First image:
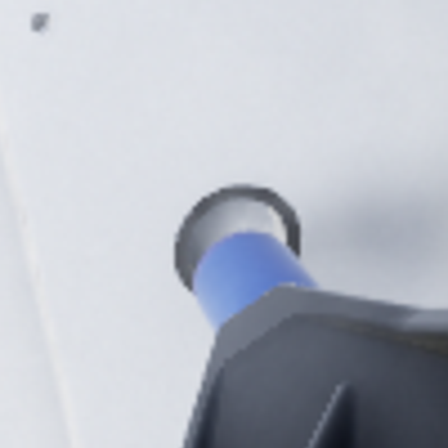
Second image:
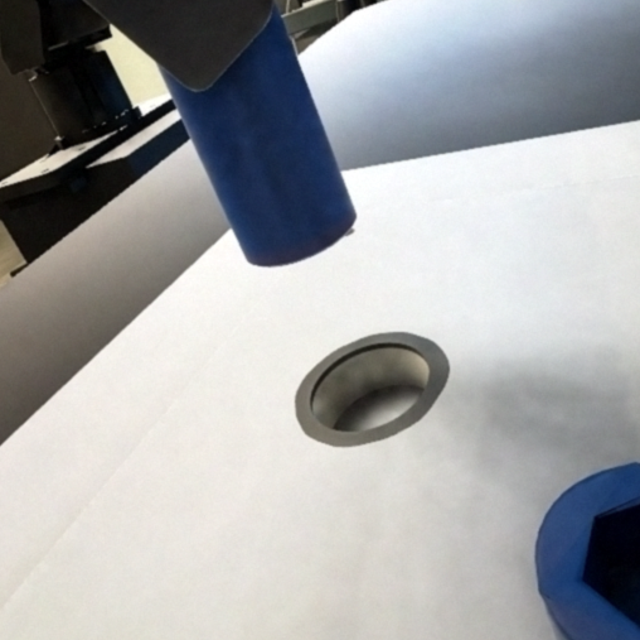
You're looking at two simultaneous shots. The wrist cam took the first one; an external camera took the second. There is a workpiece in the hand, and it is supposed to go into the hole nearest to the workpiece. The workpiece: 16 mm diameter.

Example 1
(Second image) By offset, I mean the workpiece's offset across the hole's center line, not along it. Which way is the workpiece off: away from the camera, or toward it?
away

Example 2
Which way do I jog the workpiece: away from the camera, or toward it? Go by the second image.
toward

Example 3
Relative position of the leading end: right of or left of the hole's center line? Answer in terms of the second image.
Left

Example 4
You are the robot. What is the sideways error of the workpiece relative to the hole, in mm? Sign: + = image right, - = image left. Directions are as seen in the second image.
-0.7 mm
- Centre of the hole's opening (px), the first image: [237, 247]
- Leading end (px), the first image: [245, 280]
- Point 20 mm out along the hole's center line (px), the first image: [274, 295]
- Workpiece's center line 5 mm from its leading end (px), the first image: [254, 293]
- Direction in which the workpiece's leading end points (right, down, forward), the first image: [-0.17, -0.23, 0.96]
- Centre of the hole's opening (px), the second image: [368, 383]
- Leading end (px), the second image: [301, 236]
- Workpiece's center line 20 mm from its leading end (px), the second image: [243, 98]
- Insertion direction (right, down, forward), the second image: [0.34, 0.88, 0.33]
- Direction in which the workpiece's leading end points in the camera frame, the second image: [0.35, 0.88, 0.32]
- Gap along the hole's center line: 21.4 mm
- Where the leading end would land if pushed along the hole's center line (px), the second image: [353, 361]
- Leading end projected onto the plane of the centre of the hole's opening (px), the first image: [208, 230]
